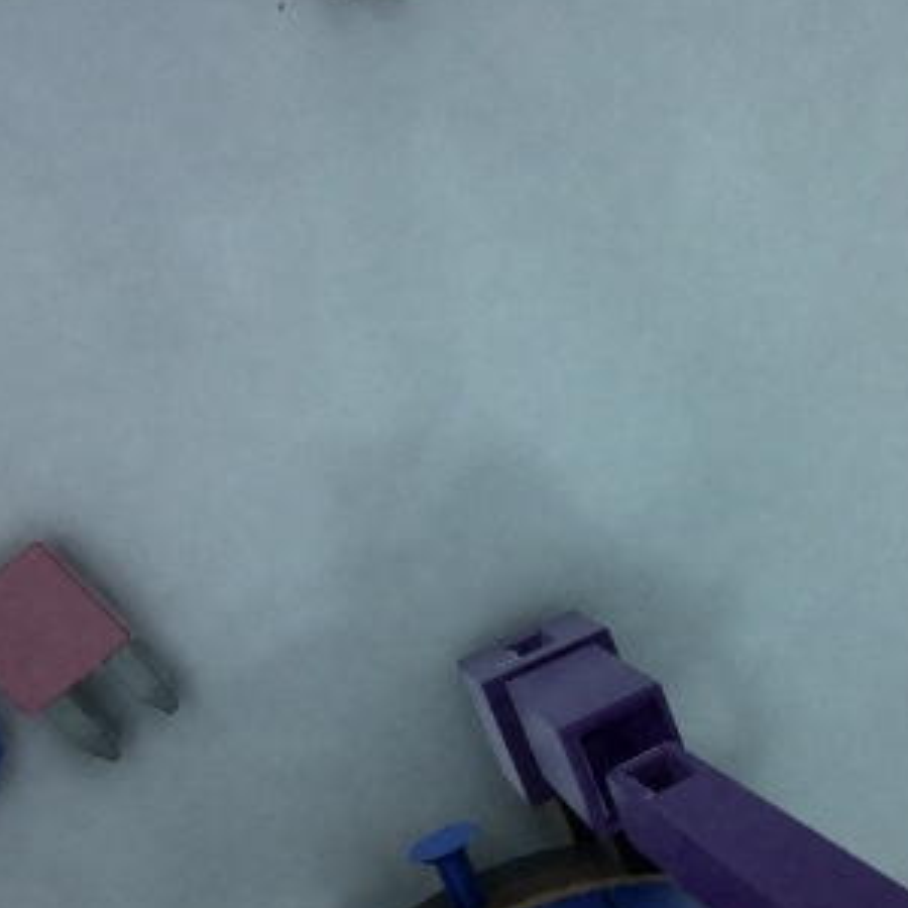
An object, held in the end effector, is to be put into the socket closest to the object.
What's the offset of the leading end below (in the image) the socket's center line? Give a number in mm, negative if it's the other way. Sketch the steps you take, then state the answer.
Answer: Leading end at [639, 782], socket at [630, 760]
Gap along the axis ≈ 10.9 mm
Pushed straight in, it lands at [624, 769]
Its miss has a component of 8.3 px toward the bottom of the picture
Scale that way ≈ 4.48 px/mm
Offset = 8.3 / 4.48 = 1.9 mm
Answer: 1.9
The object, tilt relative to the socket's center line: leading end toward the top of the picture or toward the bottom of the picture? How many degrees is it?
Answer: 2 degrees up
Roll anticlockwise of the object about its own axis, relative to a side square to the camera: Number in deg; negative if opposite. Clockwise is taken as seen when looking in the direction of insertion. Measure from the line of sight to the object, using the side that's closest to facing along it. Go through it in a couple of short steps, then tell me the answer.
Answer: Across its leading end, its midline runs from [613, 795] to [664, 769]
Square to the camera, that would run from [622, 806] to [656, 758]
So it's rolled about 30° clockwise
Answer: -30
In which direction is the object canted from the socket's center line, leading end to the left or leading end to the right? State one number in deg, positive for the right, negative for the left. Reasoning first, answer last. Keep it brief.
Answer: Leading end at [639, 782]
50 mm back along its center line: [750, 864]
If it were straight, that would be at [727, 858]
The difference has a component of 23.6 px to the right
At about 5.38 px/mm, that's 23.6 / 5.38 = 4.4 mm
Its rear end leans asin(4.4 / 50) = 5° that way, so its leading end points to the left
Answer: -5
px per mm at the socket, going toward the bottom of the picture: 4.5
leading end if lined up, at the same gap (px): [646, 773]
